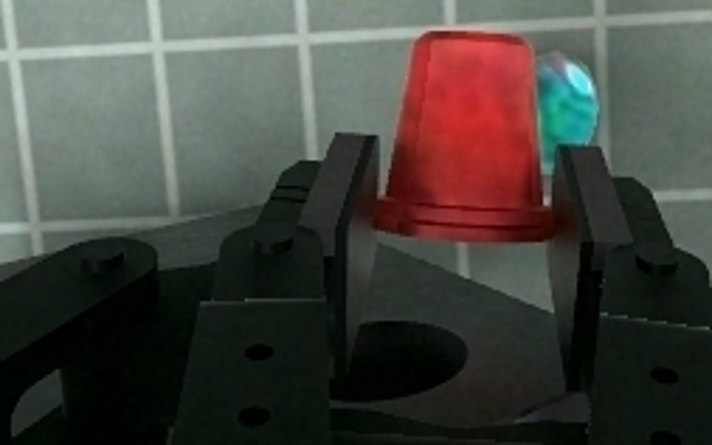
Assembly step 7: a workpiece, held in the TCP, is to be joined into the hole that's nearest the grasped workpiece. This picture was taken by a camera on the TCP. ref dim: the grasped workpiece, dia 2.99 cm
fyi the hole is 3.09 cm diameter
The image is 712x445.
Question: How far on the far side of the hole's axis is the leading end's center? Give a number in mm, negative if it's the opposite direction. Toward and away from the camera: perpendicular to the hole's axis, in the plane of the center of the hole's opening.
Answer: -1.3
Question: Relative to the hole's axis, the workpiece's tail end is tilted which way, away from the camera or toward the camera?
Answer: Away
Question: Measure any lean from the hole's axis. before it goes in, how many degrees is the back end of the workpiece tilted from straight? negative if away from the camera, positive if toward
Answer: -11°
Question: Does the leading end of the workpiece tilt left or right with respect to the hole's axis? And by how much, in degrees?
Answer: Left, 7 deg
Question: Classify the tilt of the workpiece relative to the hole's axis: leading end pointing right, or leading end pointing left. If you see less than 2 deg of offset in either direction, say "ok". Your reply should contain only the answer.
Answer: Left
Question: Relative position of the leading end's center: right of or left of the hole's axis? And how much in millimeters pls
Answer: Right, 15.5 mm
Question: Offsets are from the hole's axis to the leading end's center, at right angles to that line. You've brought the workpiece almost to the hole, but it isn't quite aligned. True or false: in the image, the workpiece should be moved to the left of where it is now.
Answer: True
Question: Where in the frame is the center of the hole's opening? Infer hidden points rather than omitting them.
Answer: (375, 357)
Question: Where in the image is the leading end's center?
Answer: (462, 230)
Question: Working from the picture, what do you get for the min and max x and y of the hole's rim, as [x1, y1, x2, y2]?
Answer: [282, 320, 468, 402]
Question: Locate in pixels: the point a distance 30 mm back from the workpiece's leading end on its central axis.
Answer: (473, 45)
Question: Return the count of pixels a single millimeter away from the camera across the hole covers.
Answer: 2.6
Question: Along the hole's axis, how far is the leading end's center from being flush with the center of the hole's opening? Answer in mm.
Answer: 21.3 mm
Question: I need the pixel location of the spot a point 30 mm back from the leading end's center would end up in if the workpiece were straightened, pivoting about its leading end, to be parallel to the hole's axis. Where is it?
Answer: (451, 46)
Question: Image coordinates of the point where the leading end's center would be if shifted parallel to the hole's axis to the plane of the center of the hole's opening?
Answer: (469, 354)
